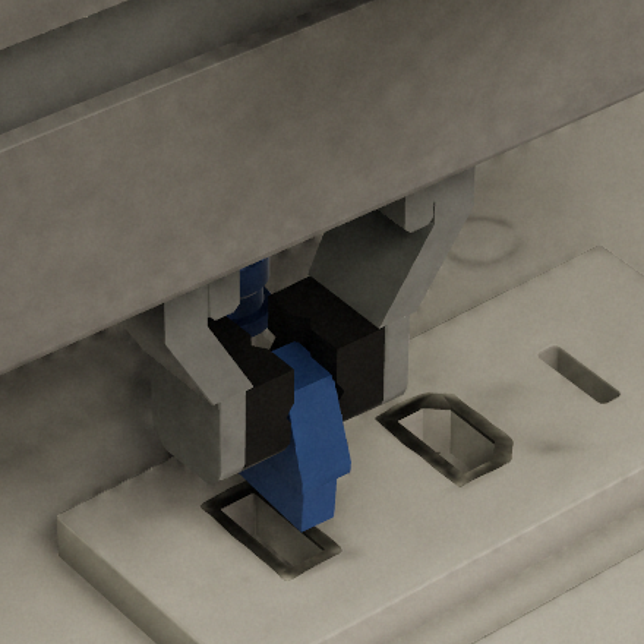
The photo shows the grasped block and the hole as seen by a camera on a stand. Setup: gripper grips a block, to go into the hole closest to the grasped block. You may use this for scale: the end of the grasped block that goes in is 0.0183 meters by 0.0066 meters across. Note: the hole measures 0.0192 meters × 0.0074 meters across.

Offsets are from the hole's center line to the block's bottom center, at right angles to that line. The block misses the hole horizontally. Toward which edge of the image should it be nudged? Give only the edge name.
left
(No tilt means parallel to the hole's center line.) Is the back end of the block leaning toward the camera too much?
Yes
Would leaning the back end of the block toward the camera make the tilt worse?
Yes
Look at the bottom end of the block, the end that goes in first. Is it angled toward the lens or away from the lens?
away
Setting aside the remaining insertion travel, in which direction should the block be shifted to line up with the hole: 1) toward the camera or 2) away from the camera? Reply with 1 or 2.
2
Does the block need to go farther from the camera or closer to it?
Farther from the camera, by 0.7 mm.
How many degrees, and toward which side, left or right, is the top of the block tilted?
3 degrees, right
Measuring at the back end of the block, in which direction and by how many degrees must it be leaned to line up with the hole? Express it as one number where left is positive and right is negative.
+3°
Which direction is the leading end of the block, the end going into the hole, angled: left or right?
left
